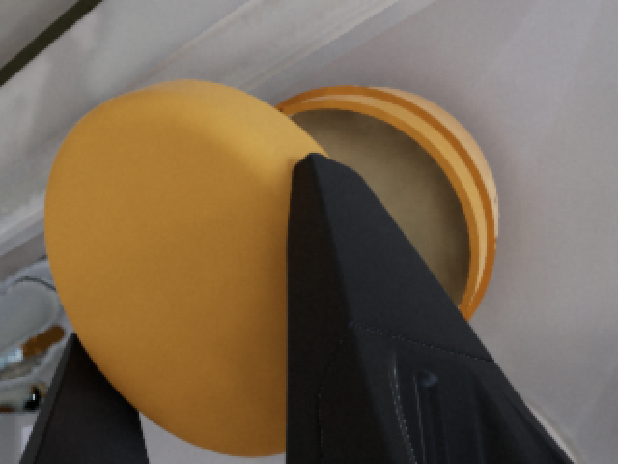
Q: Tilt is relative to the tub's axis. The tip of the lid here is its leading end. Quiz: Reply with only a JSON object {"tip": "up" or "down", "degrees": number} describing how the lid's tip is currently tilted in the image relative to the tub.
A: {"tip": "up", "degrees": 7}

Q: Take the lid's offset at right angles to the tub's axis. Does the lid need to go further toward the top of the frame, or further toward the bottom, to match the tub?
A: Further toward the bottom

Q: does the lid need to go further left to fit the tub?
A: no

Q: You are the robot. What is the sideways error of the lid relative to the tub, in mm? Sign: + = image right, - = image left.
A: -12.0 mm

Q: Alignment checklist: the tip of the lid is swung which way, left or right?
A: right

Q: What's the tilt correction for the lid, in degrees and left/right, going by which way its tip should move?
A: 7° left

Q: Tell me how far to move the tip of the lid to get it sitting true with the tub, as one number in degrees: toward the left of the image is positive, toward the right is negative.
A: 7°
